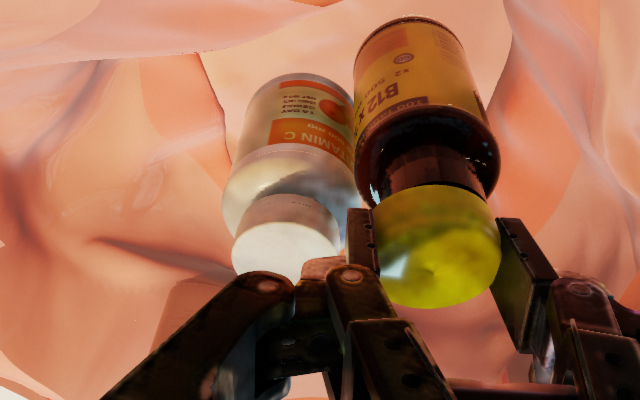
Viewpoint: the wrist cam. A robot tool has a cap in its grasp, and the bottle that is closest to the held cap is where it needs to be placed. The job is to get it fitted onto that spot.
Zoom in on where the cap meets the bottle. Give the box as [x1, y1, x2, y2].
[260, 130, 510, 380]
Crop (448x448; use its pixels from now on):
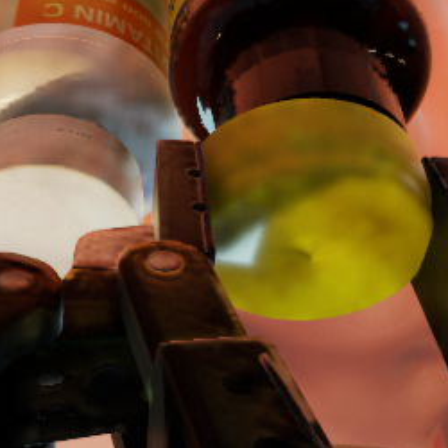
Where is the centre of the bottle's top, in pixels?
x=314, y=167
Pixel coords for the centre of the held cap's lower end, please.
x=300, y=185
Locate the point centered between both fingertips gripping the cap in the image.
x=301, y=199
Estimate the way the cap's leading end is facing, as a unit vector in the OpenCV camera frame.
[0.03, -0.69, 0.72]
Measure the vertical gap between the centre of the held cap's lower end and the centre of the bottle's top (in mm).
3.2 mm
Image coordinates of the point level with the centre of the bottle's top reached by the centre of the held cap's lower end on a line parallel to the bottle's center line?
x=298, y=172
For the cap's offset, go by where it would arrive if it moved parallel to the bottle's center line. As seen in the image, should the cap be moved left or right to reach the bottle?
Right
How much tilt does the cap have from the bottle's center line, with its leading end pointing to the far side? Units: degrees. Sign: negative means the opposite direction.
-4
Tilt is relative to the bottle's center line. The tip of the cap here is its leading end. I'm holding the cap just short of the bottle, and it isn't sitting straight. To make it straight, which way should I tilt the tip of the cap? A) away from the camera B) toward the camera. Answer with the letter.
A
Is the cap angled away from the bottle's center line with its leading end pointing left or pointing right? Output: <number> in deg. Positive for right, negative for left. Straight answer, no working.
0
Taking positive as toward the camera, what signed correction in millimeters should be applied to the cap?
+0.7 mm
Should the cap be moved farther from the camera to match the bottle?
No
